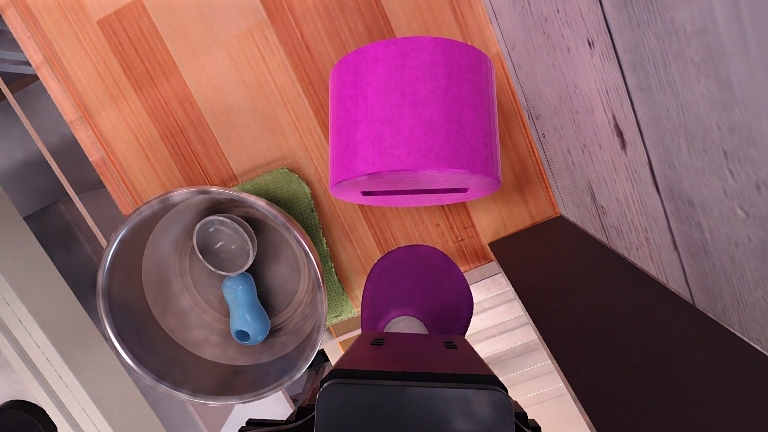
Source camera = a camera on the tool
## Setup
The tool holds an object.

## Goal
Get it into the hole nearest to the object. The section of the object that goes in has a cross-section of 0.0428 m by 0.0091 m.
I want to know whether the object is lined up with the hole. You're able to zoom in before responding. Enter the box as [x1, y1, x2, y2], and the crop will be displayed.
[290, 130, 530, 370]
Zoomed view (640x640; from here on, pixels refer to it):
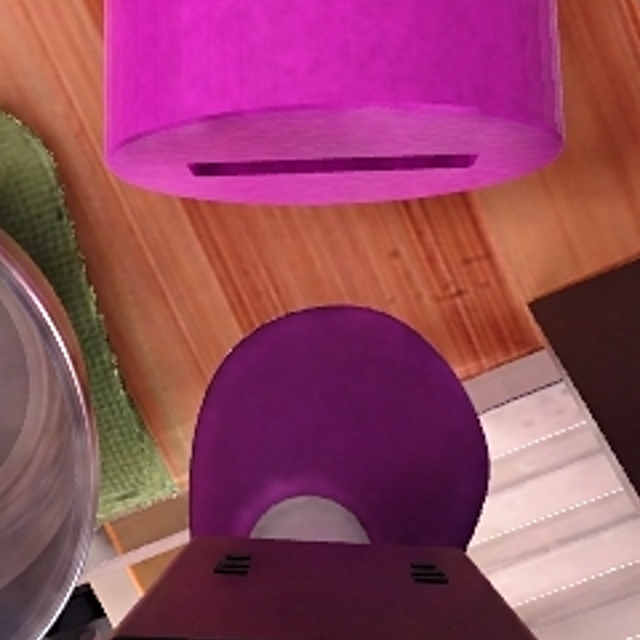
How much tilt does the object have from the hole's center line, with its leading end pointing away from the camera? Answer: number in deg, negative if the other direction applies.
0
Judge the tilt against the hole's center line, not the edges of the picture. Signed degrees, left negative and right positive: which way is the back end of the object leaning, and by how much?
-2°
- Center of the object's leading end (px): [337, 305]
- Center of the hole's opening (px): [331, 165]
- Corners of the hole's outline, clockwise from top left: [185, 163], [480, 153], [471, 167], [194, 177]
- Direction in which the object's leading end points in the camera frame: [0.01, -0.99, 0.14]
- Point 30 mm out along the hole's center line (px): [338, 359]
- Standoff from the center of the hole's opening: 22.2 mm
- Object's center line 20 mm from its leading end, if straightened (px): [341, 442]
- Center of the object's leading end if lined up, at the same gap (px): [336, 308]
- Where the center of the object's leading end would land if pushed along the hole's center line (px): [332, 159]
